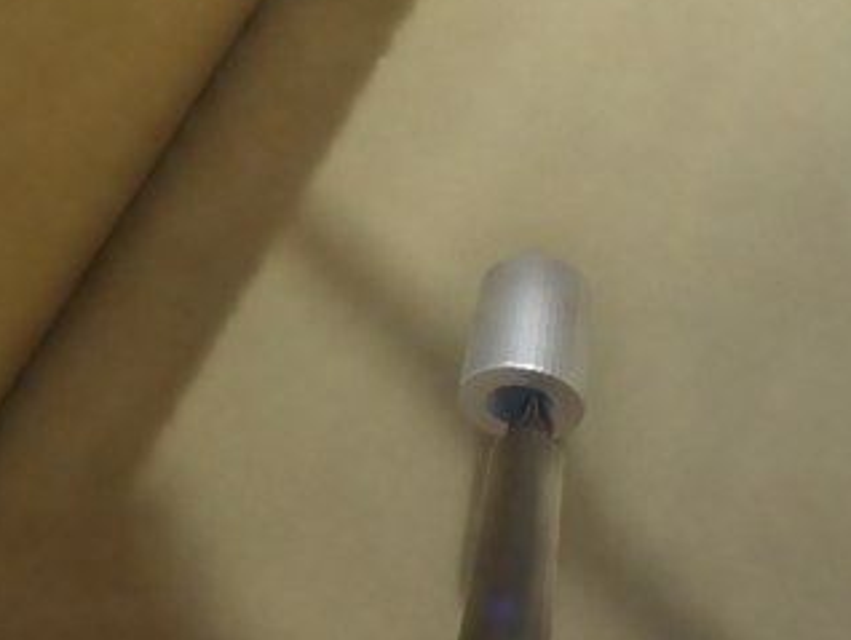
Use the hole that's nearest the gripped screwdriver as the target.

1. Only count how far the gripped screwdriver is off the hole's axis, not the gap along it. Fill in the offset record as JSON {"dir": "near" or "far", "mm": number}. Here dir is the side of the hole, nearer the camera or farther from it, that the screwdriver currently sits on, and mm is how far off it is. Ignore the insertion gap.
{"dir": "near", "mm": 3.8}
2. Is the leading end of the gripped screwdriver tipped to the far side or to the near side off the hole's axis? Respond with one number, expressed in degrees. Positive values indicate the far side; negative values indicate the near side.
10.8
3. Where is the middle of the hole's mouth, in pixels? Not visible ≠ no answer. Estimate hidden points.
[520, 406]
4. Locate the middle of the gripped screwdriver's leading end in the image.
[534, 394]
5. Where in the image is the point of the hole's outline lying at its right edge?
[555, 411]
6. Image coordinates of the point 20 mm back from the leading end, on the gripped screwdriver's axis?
[520, 511]
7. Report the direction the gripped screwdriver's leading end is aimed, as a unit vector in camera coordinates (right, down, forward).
[0.13, -0.55, 0.83]
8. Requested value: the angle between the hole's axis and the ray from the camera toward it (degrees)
55.5
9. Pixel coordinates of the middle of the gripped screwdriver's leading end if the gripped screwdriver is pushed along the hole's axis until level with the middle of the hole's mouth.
[534, 392]
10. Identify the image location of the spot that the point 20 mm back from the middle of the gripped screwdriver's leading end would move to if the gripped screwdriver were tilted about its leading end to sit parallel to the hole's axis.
[517, 528]
